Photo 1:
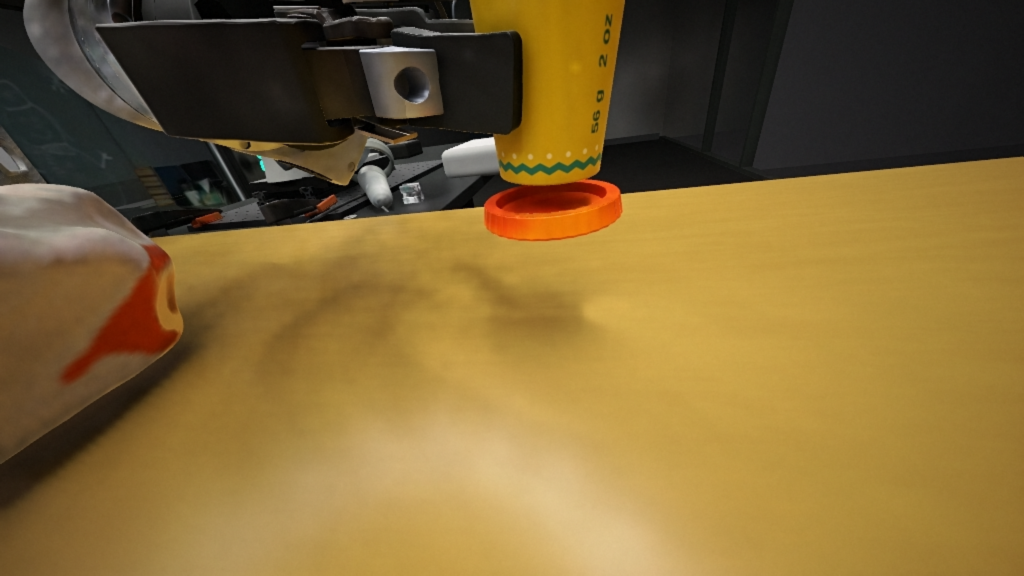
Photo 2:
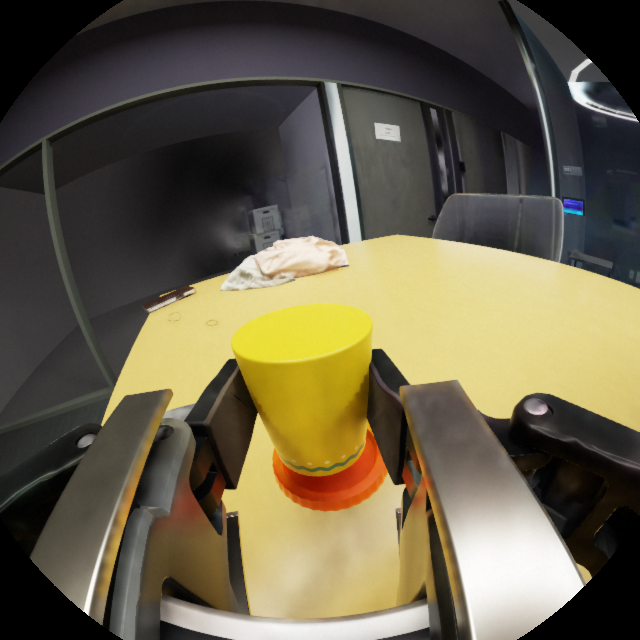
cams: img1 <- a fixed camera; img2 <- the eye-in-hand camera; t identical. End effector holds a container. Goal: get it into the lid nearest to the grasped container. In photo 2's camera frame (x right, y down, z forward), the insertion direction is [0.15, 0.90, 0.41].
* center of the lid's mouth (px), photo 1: x=549, y=195
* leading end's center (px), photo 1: x=549, y=171
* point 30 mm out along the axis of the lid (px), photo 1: x=543, y=98
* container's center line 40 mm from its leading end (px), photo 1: x=546, y=23
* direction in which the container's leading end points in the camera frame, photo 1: [0.08, 0.83, 0.56]
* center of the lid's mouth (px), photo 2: x=328, y=450
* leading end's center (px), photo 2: x=320, y=441
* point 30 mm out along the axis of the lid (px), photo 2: x=317, y=399
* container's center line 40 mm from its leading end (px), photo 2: x=304, y=352
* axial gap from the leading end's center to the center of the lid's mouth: 7.8 mm
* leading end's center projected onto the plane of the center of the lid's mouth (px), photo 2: x=323, y=452
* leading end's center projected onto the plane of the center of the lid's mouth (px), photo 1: x=550, y=193
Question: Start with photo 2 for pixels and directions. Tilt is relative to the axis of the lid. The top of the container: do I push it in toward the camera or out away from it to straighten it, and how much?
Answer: In toward the camera, 4 degrees
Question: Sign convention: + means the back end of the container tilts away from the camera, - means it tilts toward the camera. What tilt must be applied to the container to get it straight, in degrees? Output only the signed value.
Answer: -4
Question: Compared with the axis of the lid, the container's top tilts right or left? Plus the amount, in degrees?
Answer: right, 2°
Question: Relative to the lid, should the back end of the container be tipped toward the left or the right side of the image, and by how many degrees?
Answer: Toward the left side, 2 degrees
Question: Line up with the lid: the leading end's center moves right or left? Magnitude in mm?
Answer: right, 2.2 mm
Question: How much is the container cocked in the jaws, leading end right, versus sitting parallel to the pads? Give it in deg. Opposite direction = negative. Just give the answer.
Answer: +3
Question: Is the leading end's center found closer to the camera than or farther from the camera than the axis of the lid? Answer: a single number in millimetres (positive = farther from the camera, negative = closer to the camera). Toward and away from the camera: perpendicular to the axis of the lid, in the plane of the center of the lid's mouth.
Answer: -0.4
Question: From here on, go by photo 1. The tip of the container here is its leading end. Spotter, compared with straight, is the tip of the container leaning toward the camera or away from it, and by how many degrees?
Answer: Away from the camera, 3°
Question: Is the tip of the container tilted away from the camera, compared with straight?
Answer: Yes
